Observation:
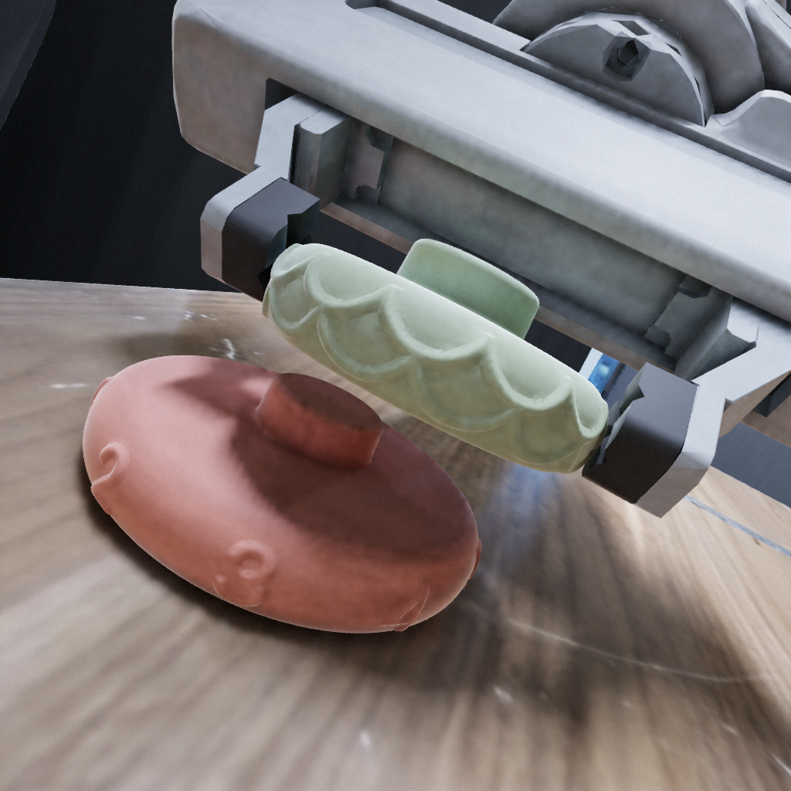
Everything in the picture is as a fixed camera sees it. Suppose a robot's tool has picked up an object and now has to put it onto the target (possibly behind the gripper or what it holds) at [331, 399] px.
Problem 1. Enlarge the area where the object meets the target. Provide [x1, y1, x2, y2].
[200, 260, 660, 720]
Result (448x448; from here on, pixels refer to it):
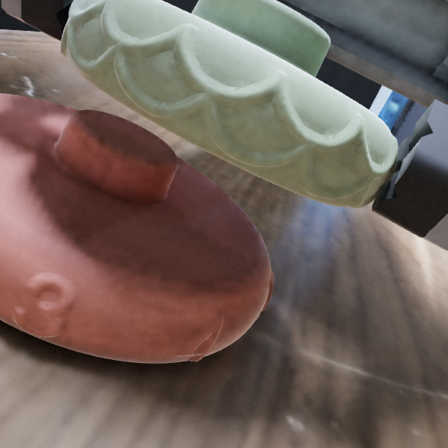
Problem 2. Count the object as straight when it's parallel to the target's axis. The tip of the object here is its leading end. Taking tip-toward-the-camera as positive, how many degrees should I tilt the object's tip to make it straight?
-8 degrees
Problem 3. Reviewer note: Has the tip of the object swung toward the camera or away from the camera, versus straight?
The tip has swung 8° toward the camera.
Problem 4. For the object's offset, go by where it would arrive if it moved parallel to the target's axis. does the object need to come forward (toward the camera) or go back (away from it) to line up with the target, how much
back, 12.3 mm
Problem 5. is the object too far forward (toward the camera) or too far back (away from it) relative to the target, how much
too far forward, 12.3 mm
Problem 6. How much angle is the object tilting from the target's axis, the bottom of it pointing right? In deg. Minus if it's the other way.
-1
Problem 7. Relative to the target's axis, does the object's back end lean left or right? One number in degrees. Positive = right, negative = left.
+1
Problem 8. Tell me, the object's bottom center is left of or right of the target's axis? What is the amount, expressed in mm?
Right, 14.4 mm
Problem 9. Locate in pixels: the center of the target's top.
[128, 135]
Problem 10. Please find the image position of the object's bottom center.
[207, 133]
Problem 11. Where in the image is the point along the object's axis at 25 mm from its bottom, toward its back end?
[267, 17]
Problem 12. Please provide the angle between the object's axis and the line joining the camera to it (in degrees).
85°
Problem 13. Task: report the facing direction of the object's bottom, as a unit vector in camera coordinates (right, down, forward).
[-0.46, 0.88, 0.10]
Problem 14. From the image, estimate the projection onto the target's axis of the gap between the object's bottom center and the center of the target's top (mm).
11.1 mm
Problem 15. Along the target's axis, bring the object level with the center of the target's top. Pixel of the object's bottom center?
[182, 182]
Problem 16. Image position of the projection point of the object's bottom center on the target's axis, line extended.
[149, 90]
